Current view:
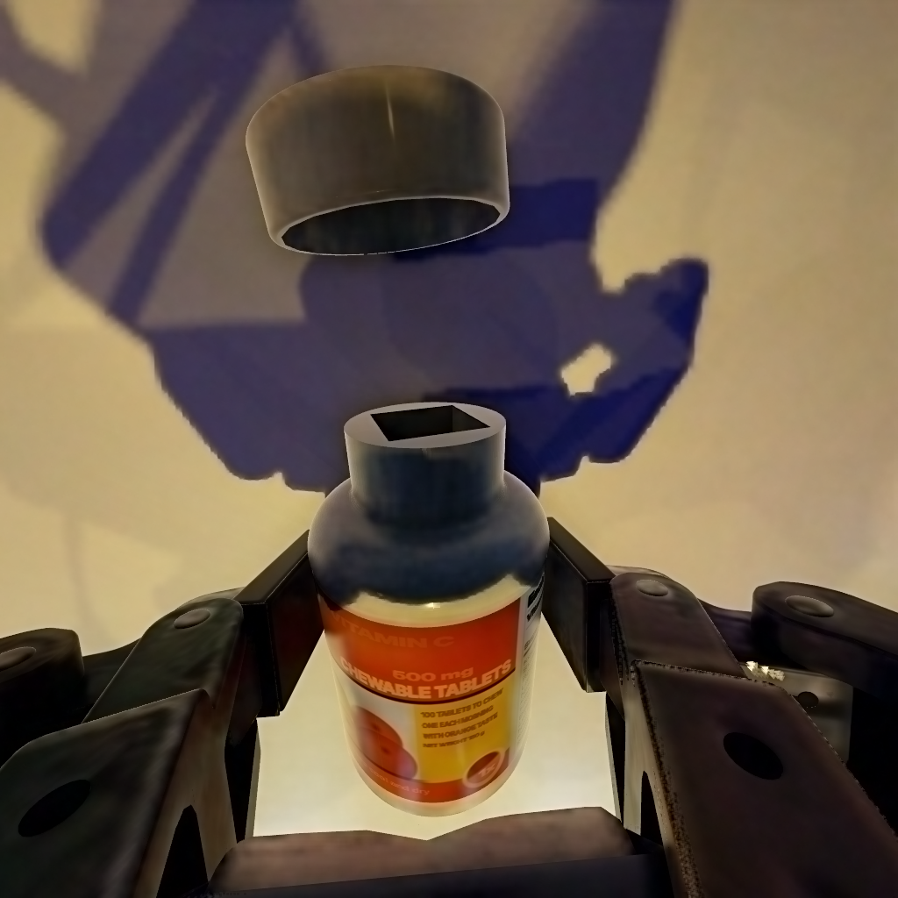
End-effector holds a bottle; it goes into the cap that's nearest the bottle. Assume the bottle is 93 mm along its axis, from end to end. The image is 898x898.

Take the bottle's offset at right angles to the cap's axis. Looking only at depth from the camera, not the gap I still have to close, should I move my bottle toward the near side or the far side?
Toward the near side.

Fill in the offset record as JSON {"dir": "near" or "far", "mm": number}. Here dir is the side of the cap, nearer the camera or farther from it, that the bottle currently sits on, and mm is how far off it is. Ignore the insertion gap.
{"dir": "far", "mm": 2.2}

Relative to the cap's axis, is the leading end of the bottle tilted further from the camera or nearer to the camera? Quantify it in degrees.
further, 1°

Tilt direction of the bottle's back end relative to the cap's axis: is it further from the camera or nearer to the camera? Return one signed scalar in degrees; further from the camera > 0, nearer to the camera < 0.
-1

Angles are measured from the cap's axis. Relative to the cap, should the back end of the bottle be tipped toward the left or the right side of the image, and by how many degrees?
Toward the right side, 6 degrees

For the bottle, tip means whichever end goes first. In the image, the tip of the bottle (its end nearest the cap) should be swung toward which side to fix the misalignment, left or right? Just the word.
left

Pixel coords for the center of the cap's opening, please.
(393, 232)

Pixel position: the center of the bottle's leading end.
(425, 420)

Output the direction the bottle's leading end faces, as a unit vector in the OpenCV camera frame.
[-0.02, -0.93, -0.36]

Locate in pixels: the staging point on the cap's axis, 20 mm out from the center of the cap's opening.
(412, 350)

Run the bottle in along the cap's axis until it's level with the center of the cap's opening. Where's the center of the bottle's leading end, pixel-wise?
(397, 235)

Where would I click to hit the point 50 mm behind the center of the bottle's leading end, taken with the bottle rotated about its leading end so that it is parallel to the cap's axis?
(452, 592)
